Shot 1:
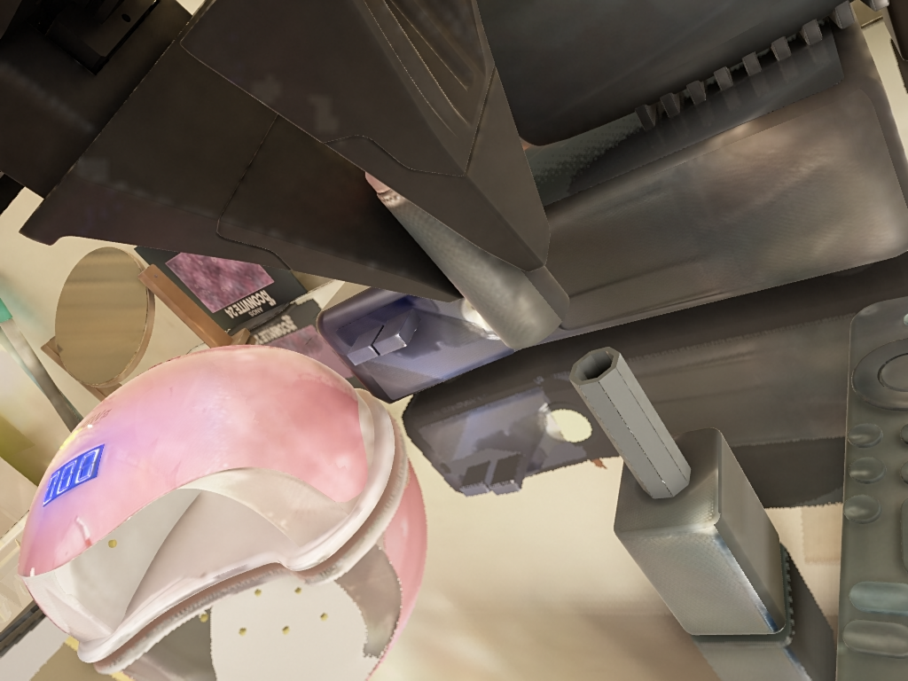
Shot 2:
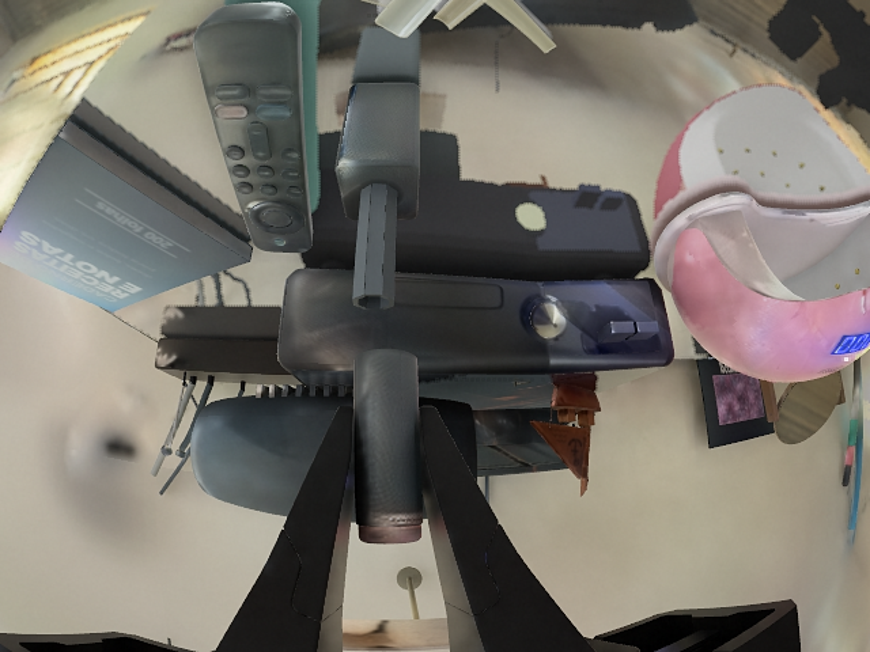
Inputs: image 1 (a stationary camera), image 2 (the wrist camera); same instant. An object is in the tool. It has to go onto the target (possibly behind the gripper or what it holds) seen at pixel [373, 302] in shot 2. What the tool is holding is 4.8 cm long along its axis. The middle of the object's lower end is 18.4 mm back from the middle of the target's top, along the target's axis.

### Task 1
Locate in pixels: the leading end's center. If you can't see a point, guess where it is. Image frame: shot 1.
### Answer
(535, 318)
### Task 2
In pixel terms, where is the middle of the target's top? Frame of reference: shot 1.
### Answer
(593, 365)
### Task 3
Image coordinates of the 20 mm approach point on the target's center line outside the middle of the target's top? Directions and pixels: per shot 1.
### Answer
(550, 298)
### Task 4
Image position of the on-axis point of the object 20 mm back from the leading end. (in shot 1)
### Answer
(481, 253)
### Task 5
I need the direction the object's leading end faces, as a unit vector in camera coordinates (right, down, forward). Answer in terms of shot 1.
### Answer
[0.61, 0.65, 0.46]
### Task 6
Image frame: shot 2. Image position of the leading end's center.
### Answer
(385, 361)
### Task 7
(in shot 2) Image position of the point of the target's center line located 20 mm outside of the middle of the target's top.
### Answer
(371, 369)
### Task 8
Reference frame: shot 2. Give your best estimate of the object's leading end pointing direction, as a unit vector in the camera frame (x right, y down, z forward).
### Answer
[-0.06, -0.90, 0.44]
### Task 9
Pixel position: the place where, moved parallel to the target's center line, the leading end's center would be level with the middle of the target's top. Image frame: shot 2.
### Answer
(386, 298)
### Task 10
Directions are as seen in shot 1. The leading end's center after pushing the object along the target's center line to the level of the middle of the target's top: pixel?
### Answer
(575, 379)
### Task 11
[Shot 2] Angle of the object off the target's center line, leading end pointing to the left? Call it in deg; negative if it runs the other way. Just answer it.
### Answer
0.9
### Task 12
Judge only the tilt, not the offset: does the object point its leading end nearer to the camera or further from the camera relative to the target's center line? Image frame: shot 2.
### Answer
further
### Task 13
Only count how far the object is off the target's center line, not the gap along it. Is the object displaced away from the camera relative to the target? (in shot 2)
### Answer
No
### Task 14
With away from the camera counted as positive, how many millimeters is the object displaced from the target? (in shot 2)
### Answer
-3.5 mm
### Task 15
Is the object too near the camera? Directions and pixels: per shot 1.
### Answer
Yes
